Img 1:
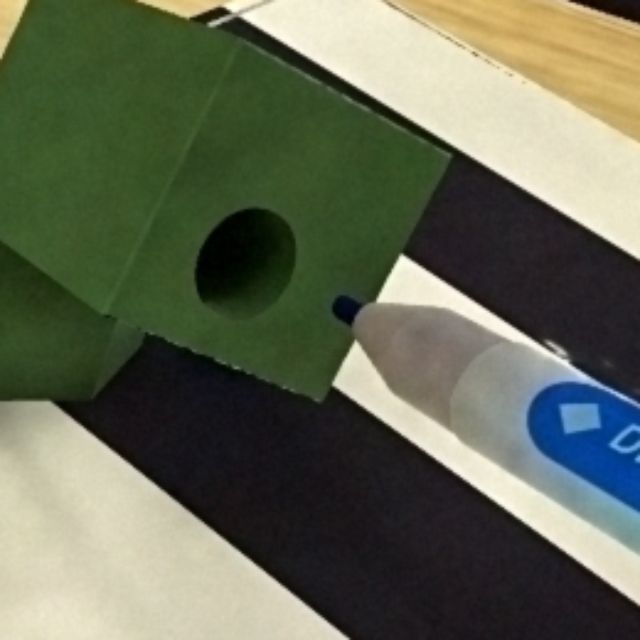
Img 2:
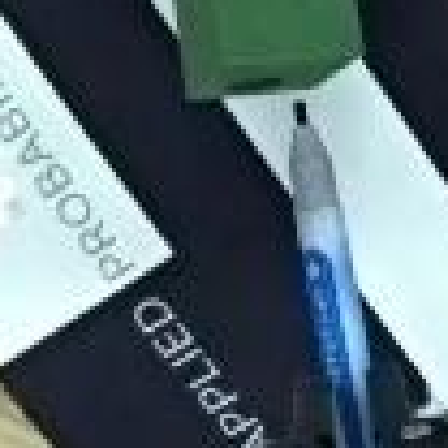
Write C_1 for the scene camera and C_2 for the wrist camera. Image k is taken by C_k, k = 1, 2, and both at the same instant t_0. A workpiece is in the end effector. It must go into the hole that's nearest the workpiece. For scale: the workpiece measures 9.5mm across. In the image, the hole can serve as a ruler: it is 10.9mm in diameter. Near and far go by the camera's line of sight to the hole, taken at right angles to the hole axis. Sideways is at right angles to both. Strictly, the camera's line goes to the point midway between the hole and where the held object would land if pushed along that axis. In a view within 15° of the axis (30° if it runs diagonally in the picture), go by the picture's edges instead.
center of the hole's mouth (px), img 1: (246,264)
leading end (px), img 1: (338,304)
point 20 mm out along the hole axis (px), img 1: (375,339)
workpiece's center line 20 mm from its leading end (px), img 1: (480,386)
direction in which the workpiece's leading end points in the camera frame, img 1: [-0.42, -0.37, 0.83]
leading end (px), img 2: (298,101)
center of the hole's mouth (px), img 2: (254,85)
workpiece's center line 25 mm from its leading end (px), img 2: (321,223)
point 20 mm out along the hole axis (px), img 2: (271,184)
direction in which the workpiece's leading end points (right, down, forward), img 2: [-0.18, -0.97, 0.16]
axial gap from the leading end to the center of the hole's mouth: 4.1 mm
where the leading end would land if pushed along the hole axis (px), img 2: (295,81)
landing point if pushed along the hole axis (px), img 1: (313,289)

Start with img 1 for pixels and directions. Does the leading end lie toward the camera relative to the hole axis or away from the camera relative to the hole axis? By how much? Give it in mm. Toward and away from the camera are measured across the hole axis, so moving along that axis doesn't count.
8.4 mm away

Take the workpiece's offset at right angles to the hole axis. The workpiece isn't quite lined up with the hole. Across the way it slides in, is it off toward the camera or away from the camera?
away

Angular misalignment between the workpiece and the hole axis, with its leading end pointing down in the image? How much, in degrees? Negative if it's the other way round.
0

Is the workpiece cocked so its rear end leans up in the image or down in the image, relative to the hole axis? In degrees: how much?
0°

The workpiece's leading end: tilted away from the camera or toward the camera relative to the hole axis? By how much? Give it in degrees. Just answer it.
1° toward

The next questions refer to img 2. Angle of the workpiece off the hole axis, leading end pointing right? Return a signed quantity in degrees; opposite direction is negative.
-1

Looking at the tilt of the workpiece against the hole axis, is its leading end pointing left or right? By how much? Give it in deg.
1° left
